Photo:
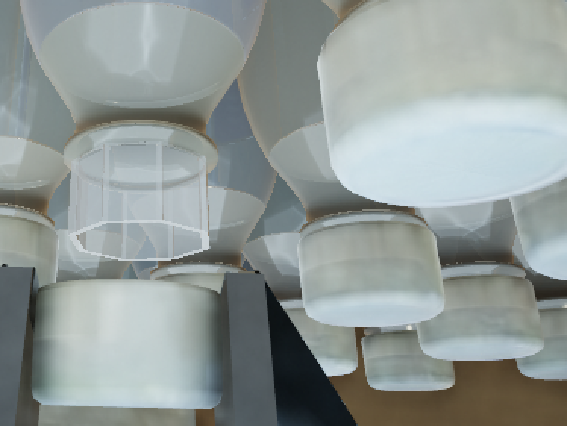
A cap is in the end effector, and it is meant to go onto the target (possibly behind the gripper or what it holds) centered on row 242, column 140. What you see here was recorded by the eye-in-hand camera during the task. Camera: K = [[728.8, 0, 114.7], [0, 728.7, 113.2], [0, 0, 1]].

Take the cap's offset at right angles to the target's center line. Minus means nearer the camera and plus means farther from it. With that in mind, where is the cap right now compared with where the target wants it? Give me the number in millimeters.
-2.7 mm
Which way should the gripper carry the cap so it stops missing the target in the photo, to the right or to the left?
It should carry it to the right.
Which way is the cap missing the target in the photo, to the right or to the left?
It's missing it to the left.
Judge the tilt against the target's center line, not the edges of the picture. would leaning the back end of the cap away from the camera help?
no
